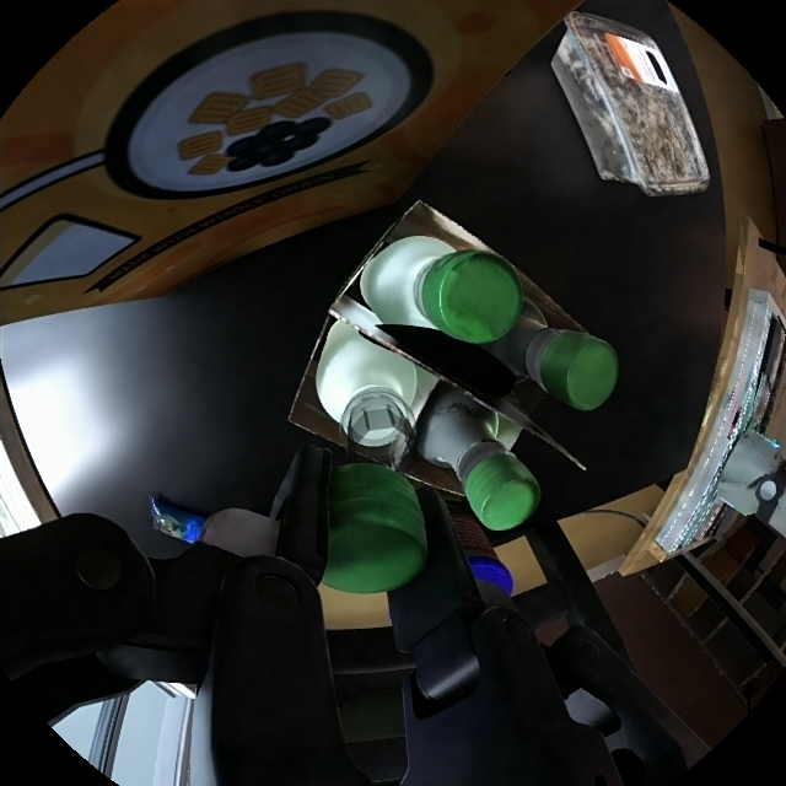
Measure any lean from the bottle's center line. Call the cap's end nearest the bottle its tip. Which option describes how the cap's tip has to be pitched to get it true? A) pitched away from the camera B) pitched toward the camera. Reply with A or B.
A
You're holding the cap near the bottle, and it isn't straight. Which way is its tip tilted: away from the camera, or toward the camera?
toward
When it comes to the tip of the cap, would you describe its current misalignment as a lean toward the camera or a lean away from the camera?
Toward
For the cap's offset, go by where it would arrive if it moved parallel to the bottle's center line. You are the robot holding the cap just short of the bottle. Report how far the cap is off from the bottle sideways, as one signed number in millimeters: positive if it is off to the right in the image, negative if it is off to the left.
-7.8 mm
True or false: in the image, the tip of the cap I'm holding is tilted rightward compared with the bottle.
True
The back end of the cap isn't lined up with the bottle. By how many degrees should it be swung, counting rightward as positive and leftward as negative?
+2.6°
